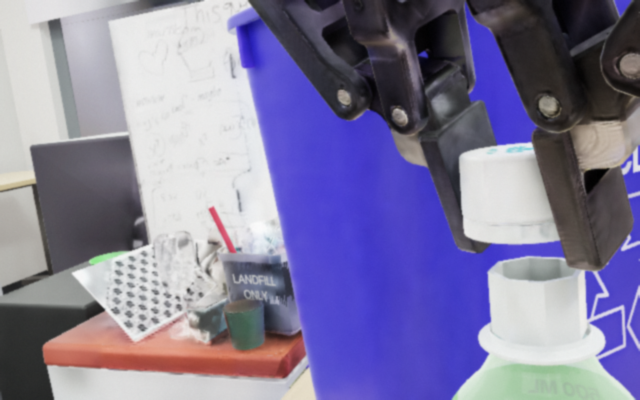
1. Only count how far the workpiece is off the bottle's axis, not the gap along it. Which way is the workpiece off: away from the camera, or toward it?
toward
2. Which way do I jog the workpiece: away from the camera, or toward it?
away
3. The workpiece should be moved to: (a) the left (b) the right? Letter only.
b
